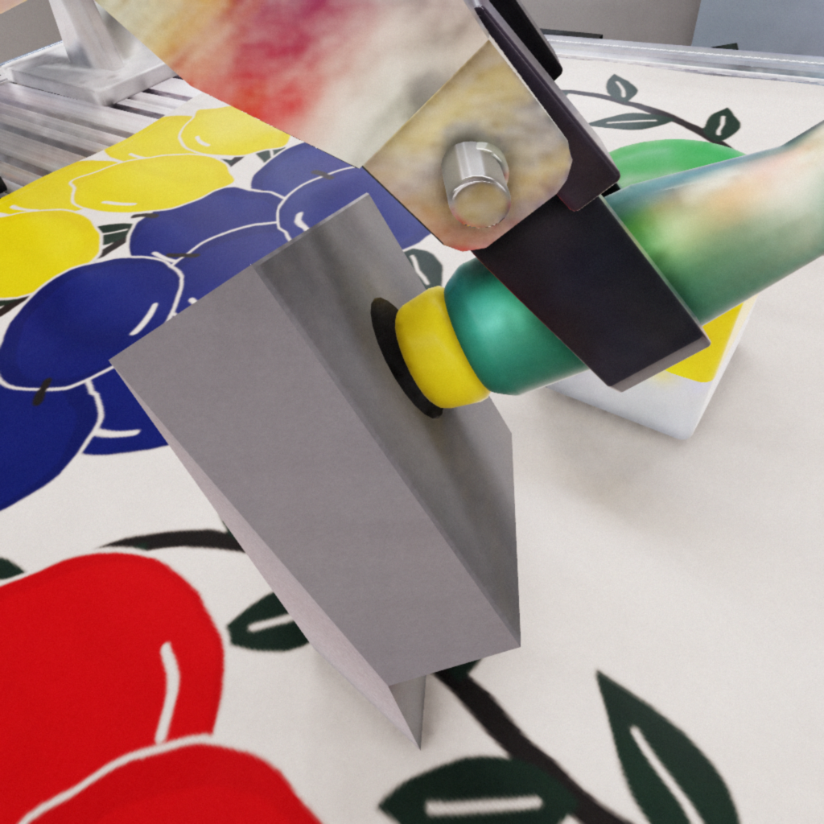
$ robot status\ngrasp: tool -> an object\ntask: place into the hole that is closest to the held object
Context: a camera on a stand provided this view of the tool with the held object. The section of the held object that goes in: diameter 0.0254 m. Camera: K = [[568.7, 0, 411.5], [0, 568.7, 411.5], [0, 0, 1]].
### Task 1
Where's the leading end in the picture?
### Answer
[418, 361]

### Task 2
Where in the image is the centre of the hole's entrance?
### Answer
[409, 357]

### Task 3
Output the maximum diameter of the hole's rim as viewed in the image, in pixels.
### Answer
136

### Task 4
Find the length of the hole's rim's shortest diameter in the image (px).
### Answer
41

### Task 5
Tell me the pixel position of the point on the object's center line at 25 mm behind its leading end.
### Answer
[528, 310]

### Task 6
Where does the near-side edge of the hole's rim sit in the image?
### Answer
[388, 368]

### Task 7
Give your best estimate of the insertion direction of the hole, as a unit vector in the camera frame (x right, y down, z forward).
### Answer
[-0.84, 0.41, 0.34]

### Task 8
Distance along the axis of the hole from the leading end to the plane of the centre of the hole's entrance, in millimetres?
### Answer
1.0 mm

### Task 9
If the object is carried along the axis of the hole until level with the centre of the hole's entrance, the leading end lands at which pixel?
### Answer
[413, 363]

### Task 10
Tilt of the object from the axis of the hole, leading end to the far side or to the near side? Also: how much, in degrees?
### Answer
1.5° to the near side

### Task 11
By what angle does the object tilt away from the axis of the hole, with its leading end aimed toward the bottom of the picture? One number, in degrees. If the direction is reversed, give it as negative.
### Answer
-2.8

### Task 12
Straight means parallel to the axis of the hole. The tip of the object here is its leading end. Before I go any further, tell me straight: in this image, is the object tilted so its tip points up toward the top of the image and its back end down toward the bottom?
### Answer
Yes

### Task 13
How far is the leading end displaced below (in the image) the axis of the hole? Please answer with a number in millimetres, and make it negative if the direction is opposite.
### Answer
1.5

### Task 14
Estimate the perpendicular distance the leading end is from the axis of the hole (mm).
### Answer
1.8
